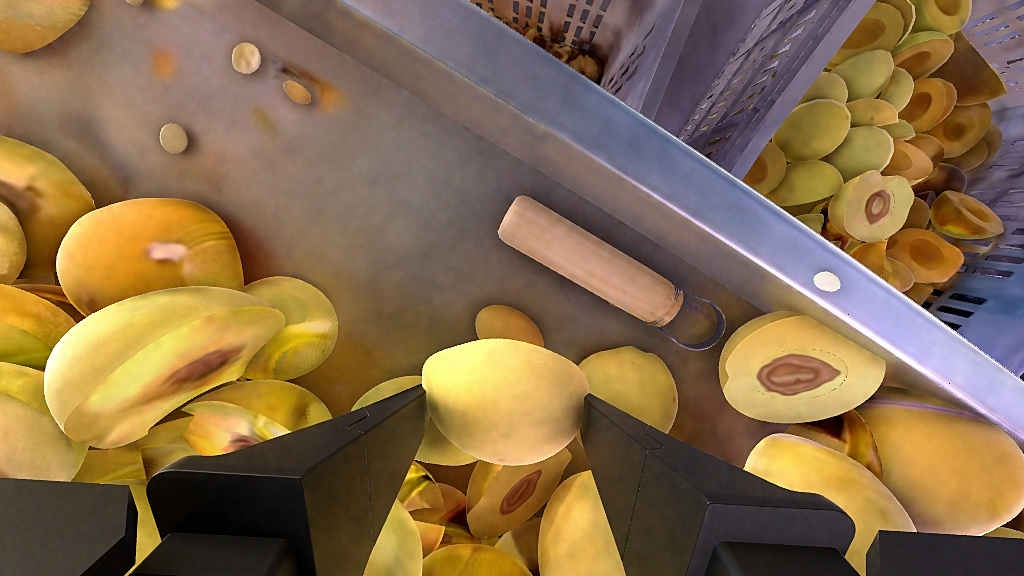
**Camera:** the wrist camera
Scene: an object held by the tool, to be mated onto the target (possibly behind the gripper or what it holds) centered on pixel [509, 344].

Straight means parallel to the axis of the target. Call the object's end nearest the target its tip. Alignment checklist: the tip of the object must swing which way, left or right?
left
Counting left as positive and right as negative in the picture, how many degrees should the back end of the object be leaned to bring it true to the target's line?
-1.5°
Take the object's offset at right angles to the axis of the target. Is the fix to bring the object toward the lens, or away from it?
Toward the lens, 3.1 mm.
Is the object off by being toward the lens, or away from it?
Away from the lens, 3.1 mm.
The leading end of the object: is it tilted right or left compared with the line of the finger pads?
Left
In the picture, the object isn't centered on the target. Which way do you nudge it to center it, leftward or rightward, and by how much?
Rightward, 0.9 mm
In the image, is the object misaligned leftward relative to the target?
Yes
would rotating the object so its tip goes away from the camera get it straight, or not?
yes
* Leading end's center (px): (507, 384)
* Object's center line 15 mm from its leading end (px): (506, 420)
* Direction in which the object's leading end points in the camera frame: [0.01, -0.72, 0.69]
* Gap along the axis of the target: 33.8 mm
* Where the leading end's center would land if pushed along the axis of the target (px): (507, 350)
